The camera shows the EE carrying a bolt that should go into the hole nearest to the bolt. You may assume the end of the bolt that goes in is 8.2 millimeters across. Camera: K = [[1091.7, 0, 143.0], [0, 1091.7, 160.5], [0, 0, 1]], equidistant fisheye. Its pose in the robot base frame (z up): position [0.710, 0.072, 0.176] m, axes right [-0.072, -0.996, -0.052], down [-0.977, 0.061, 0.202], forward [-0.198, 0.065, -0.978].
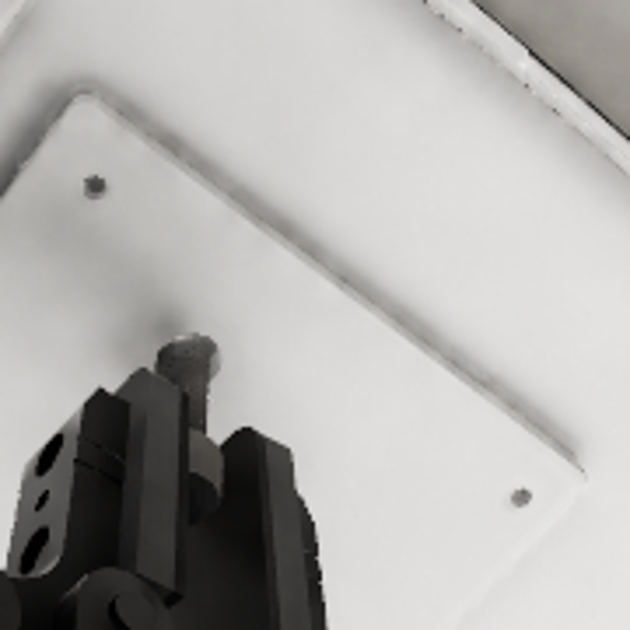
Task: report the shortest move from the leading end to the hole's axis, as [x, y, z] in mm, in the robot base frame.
[-2.8, -1.2, 0.0]
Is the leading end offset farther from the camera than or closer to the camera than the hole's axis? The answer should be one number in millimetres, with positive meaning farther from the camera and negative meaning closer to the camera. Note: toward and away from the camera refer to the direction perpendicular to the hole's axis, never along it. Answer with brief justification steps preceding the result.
Leading end at (182, 358), hole at (192, 359)
Gap along the axis ≈ 6.1 mm
Pushed straight in, it lands at (183, 343)
Its miss has a component of 15.6 px closer to the camera
Scale that way ≈ 5.83 px/mm
Offset = 15.6 / 5.83 = 2.7 mm
Final answer: -2.7
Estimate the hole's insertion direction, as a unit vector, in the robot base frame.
[0.00, 0.00, -1.00]
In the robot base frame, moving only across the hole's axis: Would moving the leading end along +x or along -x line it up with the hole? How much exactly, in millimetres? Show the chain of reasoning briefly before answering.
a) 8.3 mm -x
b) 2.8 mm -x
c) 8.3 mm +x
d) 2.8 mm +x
Move right ≈ 1.5 mm, along [-0.09, -1.00, 0.00]
Move farther from the camera ≈ 2.7 mm, along [-1.00, 0.09, 0.00]
x: 1.5 × -0.09 + 2.7 × -1.0 = -2.8 mm
Final answer: b
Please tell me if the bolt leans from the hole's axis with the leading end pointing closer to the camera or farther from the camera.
closer
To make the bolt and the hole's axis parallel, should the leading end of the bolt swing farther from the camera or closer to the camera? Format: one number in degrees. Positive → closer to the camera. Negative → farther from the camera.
-21
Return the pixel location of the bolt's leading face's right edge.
(210, 359)
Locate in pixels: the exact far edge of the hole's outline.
(191, 385)
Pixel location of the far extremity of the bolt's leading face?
(182, 377)
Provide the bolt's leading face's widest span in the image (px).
54
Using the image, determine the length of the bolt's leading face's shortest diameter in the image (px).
39
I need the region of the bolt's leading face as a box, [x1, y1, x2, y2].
[156, 338, 209, 377]
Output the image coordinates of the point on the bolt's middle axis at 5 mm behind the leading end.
(181, 381)
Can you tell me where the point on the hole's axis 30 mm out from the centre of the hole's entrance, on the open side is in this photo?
(190, 443)
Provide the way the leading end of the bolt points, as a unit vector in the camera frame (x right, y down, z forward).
[0.07, -0.54, 0.84]
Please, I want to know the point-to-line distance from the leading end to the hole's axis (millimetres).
3.1
